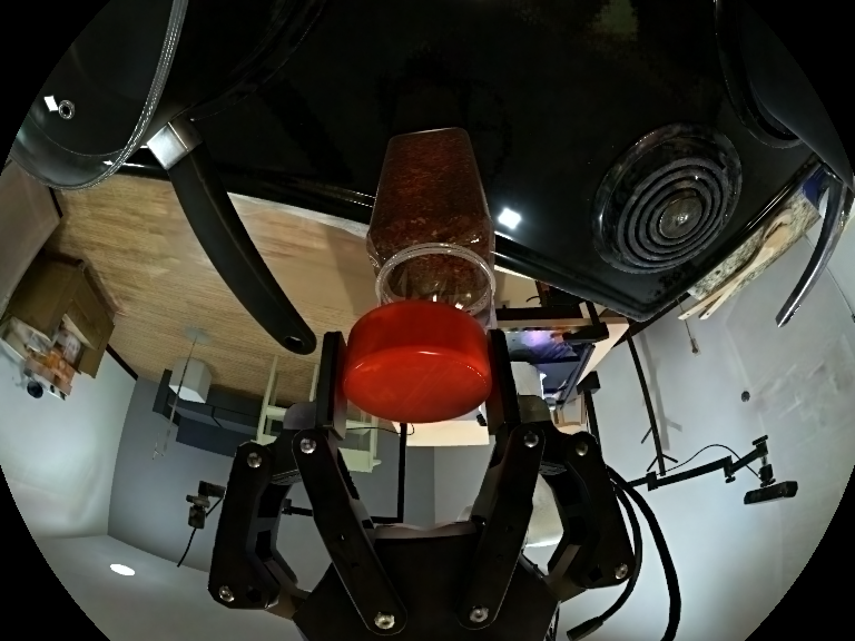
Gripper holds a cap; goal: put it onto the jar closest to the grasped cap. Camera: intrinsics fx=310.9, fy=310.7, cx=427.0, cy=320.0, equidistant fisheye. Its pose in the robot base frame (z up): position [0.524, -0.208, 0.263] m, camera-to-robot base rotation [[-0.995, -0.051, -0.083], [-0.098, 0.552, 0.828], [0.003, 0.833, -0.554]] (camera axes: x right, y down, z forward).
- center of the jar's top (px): (436, 331)
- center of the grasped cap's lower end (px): (416, 348)
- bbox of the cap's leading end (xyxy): [347, 298, 485, 383]
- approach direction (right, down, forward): [0.00, -0.83, 0.55]
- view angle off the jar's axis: 58 deg
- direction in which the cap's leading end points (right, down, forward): [-0.02, -0.74, 0.67]
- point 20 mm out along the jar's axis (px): (437, 376)
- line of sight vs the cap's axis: 53 deg
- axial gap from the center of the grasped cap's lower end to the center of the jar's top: 7.1 mm
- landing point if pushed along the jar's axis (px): (417, 333)
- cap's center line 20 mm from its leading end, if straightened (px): (416, 395)
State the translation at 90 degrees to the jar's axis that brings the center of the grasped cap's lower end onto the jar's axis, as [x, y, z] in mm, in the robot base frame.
[-7.8, -2.6, 0.0]
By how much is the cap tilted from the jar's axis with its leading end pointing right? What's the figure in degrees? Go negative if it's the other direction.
-1
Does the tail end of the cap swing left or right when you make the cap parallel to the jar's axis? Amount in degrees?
left, 1 deg
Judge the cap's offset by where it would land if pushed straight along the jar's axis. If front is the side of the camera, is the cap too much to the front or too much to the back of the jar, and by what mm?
Too much to the back, 1.8 mm.
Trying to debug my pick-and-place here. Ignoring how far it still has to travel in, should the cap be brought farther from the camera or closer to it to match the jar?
Closer
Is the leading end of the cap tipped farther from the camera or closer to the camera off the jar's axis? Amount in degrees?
farther, 9 deg
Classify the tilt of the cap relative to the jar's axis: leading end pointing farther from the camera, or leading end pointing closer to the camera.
farther
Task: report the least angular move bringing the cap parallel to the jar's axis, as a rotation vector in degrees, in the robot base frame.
[-9, 0, 0]
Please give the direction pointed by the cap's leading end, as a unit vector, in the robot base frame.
[0.00, 0.15, -0.99]
